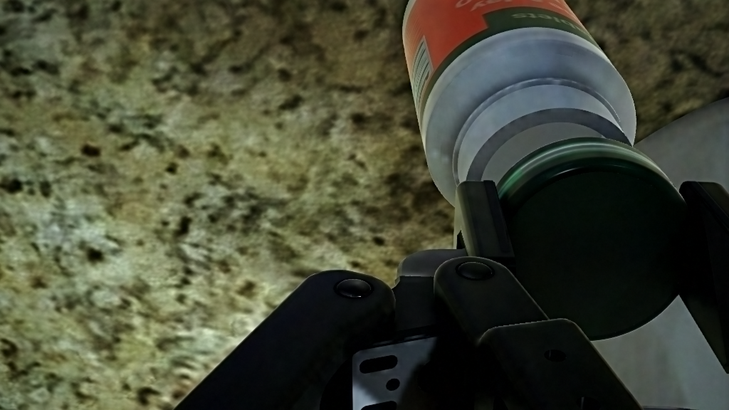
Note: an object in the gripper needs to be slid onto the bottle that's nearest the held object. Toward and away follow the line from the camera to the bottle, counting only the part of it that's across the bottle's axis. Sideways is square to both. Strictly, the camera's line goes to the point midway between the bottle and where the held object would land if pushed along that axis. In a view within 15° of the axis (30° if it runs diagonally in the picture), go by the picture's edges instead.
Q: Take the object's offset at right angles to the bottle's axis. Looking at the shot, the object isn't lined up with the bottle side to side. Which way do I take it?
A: Left
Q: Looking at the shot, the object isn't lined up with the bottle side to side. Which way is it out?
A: Right
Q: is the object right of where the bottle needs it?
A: yes
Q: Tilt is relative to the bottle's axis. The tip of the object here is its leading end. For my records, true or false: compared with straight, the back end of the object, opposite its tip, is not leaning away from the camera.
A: True
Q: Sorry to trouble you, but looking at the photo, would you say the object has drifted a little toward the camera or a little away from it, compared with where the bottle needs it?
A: away
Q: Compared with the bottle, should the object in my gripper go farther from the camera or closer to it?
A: It should go closer to the camera.
